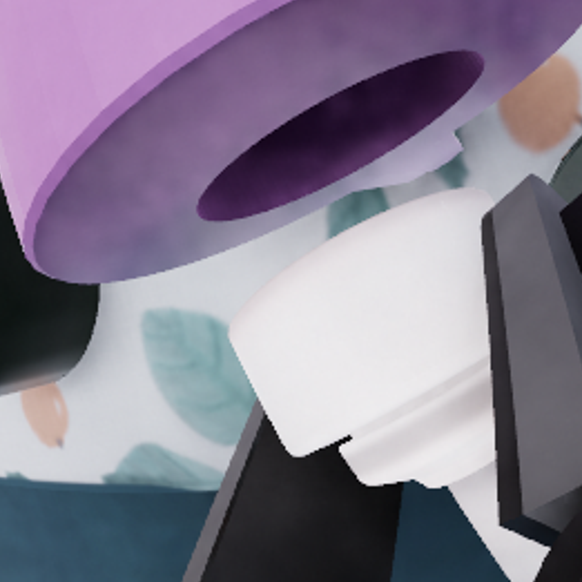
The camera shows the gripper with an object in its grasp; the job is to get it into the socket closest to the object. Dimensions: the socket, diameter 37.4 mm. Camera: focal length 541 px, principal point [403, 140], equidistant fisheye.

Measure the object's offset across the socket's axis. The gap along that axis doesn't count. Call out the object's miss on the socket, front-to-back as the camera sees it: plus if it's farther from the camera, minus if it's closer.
+3.9 mm
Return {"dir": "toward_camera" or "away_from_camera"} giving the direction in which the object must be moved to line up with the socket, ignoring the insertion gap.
{"dir": "toward_camera"}
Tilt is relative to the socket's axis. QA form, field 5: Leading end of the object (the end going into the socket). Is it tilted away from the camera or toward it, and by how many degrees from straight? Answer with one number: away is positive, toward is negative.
15°
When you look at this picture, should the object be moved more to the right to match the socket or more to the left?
right
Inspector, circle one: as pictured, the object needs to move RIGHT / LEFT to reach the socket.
Right
